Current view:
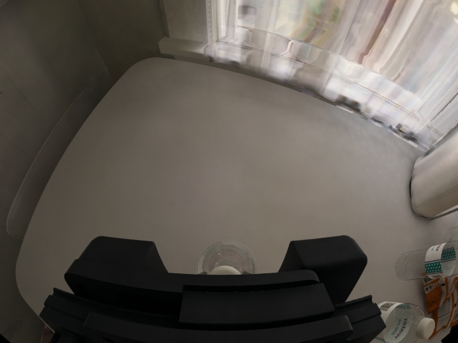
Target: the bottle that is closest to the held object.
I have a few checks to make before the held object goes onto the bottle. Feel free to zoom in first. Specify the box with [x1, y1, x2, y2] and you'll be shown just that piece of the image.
[170, 220, 270, 320]
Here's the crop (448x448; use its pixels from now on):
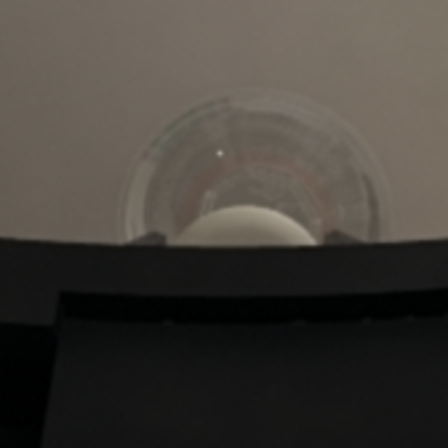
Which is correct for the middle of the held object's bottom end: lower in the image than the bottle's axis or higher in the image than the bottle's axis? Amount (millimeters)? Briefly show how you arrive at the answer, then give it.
Leading end at x=245, y=285, bottle at x=257, y=229
Gap along the axis ≈ 8.4 mm
Pushed straight on, it lands at x=245, y=280
Its miss has a component of 51.0 px down in the image
Scale that way ≈ 5.27 px/mm
Offset = 51.0 / 5.27 = 9.7 mm
Answer: 9.7 mm lower
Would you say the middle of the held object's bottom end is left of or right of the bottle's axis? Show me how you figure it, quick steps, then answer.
Leading end at x=245, y=285, bottle at x=257, y=229
Gap along the axis ≈ 8.4 mm
Pushed straight on, it lands at x=245, y=280
Its miss has a component of 12.5 px left
Scale that way ≈ 5.51 px/mm
Offset = 12.5 / 5.51 = 2.3 mm
Answer: left
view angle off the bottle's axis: 2 deg
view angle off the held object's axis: 5 deg
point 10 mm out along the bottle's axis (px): x=258, y=232
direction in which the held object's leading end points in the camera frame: [-0.02, 0.44, 0.90]
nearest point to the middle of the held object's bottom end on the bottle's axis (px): x=258, y=231
